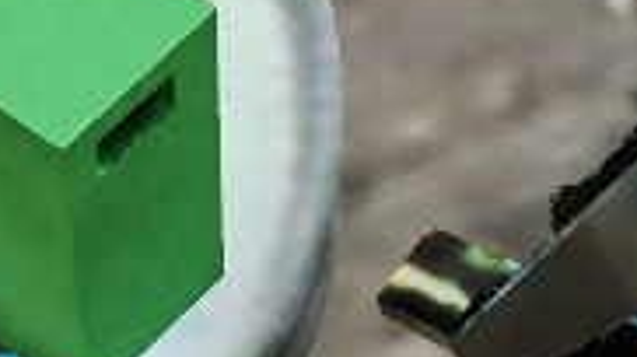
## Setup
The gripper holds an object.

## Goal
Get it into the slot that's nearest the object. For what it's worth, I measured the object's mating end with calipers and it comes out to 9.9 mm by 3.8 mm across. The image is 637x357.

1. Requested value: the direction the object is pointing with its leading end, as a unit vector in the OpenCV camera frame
[-0.72, -0.37, 0.58]

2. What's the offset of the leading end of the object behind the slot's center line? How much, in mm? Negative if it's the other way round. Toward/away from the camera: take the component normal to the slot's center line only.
4.7

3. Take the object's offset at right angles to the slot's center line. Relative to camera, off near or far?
Far

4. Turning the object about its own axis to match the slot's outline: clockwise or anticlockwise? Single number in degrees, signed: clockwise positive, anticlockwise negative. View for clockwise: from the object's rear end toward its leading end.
8

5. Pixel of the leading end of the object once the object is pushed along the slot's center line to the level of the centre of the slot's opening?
(166, 115)

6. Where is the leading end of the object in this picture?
(406, 270)

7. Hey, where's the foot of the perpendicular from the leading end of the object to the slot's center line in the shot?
(378, 283)

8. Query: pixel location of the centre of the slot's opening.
(136, 125)

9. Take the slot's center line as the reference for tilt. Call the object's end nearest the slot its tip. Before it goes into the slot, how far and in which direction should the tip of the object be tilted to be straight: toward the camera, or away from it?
7° toward the camera

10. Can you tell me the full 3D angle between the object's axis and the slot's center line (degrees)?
10
